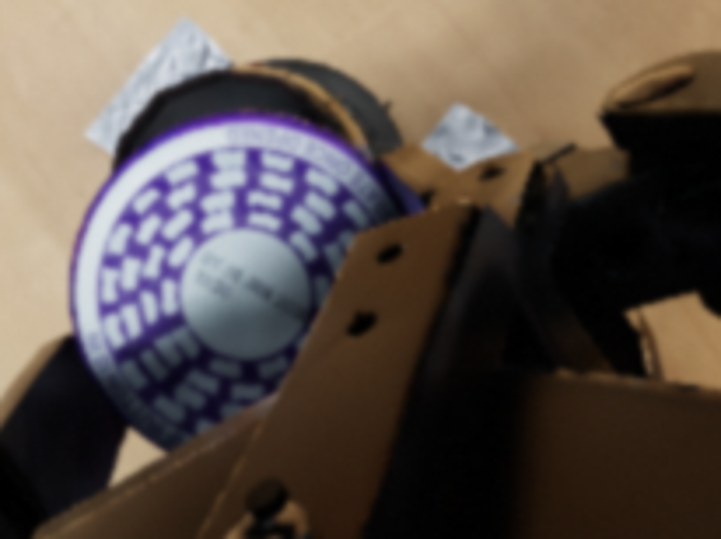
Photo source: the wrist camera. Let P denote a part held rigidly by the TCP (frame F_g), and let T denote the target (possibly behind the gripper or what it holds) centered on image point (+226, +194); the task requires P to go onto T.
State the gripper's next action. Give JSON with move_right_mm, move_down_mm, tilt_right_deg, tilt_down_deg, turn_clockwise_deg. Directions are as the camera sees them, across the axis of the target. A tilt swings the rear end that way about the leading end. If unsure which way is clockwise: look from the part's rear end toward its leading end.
{"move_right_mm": -9.2, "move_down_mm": -15.9, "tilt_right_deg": -5, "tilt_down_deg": -4, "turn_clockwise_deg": 0}
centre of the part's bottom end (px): (247, 284)
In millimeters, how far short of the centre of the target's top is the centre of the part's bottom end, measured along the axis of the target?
Unclear from nearly end-on: about 18 to 35 mm. A side view would help.
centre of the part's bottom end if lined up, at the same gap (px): (201, 200)
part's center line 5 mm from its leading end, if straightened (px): (243, 288)
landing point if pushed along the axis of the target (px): (265, 263)
